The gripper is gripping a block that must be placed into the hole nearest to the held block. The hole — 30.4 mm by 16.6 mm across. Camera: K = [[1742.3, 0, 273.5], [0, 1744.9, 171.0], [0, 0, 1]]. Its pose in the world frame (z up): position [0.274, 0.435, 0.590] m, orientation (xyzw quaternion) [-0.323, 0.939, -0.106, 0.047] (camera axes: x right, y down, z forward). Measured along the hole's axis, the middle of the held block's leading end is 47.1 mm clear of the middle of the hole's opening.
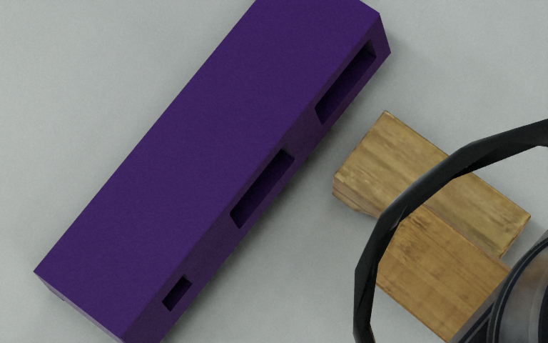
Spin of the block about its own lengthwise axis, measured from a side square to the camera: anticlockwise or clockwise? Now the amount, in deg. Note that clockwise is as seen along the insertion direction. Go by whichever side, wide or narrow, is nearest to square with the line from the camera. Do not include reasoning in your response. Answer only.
6 degrees anticlockwise
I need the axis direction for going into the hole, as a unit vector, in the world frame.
[0.98, 0.00, -0.21]
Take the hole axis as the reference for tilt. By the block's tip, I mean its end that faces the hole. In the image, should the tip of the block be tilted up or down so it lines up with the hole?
down
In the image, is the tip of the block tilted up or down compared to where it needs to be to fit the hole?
up
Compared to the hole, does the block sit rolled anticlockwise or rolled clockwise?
Anticlockwise
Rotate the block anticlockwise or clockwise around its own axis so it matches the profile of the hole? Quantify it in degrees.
16 degrees clockwise
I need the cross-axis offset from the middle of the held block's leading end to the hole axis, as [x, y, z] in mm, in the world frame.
[0.4, 11.4, 1.9]
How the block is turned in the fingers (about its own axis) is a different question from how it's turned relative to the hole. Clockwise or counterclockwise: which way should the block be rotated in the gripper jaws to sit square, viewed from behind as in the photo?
Clockwise
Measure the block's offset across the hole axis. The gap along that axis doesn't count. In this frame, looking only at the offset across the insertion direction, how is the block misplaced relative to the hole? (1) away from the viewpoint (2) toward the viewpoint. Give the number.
1
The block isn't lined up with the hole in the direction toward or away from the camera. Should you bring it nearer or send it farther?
Nearer
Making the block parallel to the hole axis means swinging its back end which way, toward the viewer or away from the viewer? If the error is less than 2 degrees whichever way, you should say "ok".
Away
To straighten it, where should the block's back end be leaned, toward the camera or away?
It should be leaned away from the camera.
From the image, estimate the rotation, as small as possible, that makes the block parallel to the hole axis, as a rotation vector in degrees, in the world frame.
[1, -6, 5]
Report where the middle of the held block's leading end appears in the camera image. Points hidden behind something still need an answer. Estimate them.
[397, 239]
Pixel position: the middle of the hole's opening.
[262, 186]
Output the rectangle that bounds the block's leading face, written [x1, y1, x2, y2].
[360, 198, 433, 280]
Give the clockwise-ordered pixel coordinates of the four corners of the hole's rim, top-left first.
[286, 141], [295, 159], [239, 229], [228, 213]
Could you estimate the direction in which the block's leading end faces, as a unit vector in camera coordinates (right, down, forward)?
[-0.69, -0.56, 0.46]
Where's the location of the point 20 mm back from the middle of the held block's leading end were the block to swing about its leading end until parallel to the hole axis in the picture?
[447, 274]
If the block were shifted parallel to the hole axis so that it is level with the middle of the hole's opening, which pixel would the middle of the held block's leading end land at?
[285, 161]
